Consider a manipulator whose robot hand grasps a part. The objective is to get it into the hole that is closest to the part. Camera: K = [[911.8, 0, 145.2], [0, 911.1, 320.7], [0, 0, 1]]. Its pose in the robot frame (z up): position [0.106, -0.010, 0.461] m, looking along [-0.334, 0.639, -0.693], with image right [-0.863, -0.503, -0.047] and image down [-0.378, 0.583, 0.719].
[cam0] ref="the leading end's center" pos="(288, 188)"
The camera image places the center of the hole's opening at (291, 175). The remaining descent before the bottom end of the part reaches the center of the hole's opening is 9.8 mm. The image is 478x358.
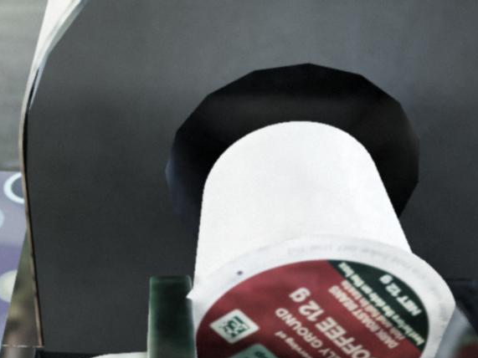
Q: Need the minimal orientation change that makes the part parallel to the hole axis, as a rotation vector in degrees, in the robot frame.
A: [-1, 1, 0]
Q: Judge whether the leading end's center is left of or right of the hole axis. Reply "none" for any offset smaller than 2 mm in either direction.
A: none
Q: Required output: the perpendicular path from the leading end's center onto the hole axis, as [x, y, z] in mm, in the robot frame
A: [-3.4, 2.5, 0.0]
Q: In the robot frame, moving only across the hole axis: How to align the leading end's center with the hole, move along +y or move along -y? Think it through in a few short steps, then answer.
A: Move right ≈ 0.9 mm, along [-0.75, -0.66, 0.00]
Move farther from the camera ≈ 4.1 mm, along [-0.66, 0.75, 0.00]
y: 0.9 × -0.66 + 4.1 × 0.75 = 2.5 mm
Final answer: +y
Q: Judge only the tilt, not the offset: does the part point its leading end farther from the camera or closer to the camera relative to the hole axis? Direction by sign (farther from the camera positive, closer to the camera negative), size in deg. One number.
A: 0
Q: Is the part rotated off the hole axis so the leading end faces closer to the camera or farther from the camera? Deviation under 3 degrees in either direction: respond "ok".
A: ok
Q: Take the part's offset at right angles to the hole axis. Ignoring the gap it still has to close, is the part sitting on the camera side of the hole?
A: Yes
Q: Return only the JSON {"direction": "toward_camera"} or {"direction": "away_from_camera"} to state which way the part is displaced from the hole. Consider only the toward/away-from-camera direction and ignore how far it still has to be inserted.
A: {"direction": "toward_camera"}
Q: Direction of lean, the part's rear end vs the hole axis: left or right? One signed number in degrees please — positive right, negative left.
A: 1
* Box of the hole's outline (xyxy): [166, 64, 419, 267]
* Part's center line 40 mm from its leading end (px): (307, 324)
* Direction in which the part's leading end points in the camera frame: [0.02, -0.72, 0.69]
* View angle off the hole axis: 37 degrees
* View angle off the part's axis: 38 degrees
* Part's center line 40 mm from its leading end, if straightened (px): (302, 324)
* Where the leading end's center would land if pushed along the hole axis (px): (285, 160)
